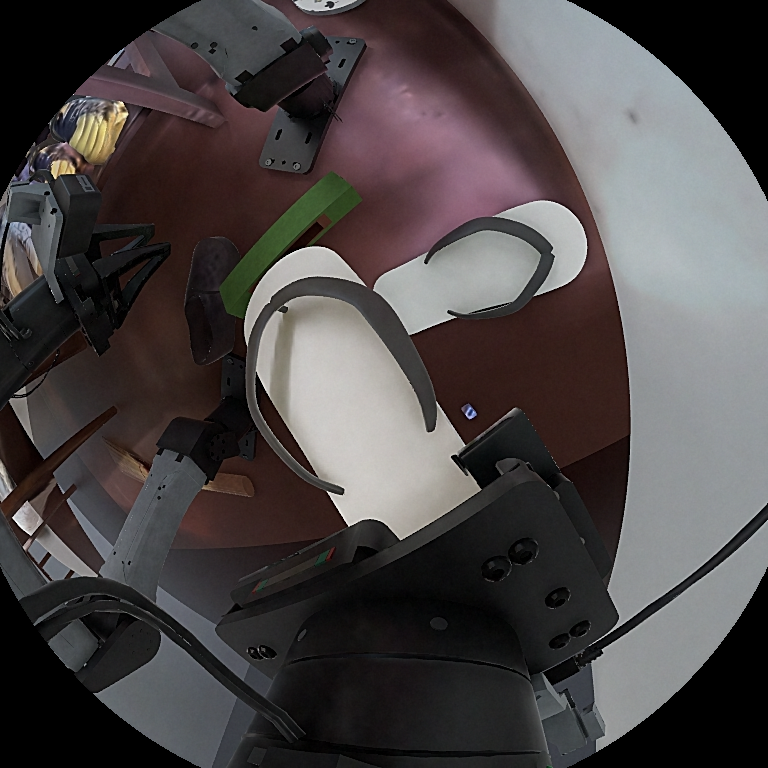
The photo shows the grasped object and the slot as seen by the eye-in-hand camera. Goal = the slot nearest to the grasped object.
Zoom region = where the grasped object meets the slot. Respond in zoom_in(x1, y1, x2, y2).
zoom_in(190, 120, 580, 510)
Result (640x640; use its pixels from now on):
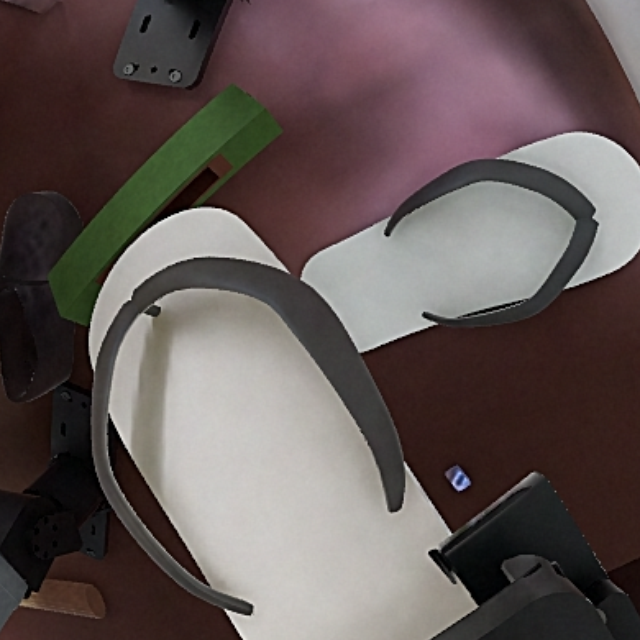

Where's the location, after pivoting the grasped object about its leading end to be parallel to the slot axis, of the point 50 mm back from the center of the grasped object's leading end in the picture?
(173, 307)

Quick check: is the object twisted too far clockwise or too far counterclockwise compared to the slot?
clockwise

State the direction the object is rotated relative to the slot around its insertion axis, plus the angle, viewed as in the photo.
clockwise, 4°

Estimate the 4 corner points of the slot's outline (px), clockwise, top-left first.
(207, 166), (220, 177), (121, 278), (106, 270)

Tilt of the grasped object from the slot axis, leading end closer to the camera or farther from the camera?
farther

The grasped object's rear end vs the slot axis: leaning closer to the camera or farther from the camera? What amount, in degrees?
closer, 5°

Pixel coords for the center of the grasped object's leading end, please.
(139, 247)

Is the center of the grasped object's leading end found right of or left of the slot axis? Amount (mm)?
left, 17.0 mm

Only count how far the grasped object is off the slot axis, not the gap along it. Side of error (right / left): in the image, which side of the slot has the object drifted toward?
Left

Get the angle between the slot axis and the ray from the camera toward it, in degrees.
40°

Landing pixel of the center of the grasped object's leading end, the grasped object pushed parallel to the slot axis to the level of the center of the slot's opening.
(132, 234)

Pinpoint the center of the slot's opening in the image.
(161, 223)

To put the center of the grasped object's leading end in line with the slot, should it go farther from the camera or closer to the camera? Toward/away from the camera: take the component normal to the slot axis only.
farther

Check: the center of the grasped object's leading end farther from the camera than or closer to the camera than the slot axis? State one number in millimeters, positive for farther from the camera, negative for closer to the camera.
-4.8
